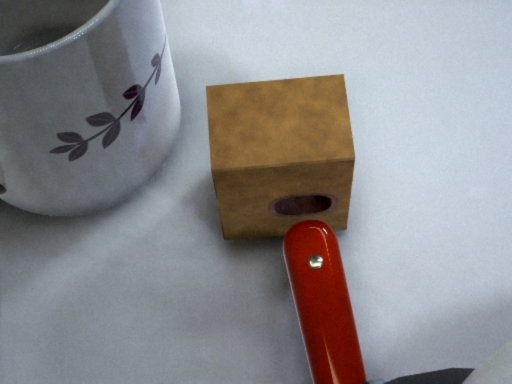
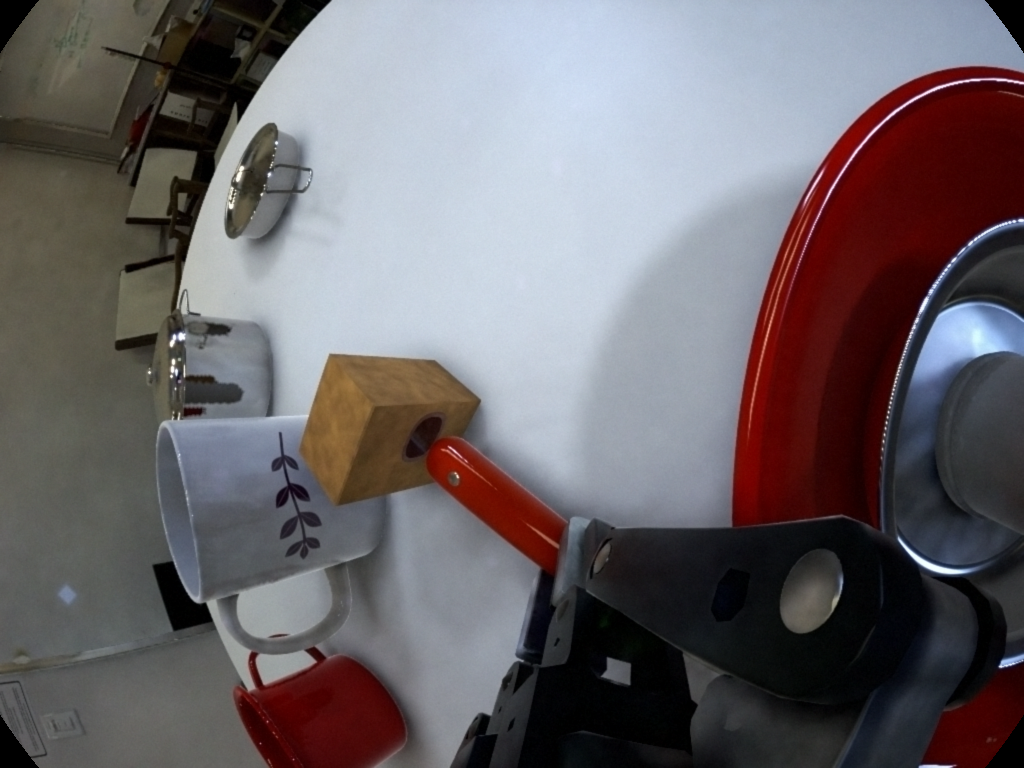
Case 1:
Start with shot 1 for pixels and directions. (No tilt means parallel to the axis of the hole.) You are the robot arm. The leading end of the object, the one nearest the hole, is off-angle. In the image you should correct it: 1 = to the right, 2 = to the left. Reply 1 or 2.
1
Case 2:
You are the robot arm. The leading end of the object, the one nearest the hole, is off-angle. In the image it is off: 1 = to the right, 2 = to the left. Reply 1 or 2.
2
